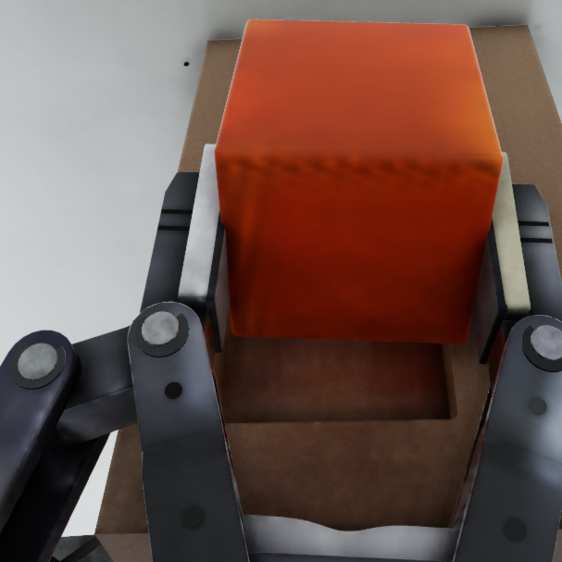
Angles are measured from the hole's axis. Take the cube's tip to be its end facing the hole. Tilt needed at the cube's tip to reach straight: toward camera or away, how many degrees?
Away, 5°
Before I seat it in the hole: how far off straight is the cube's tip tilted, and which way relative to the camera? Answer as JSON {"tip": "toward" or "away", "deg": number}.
{"tip": "toward", "deg": 5}
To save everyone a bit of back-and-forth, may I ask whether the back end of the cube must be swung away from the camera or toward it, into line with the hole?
Toward
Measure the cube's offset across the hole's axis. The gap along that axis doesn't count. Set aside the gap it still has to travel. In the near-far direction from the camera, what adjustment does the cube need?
Move it nearer the camera.
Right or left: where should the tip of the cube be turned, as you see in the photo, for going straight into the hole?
right
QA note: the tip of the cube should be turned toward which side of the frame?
Right
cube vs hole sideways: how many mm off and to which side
6 mm, right
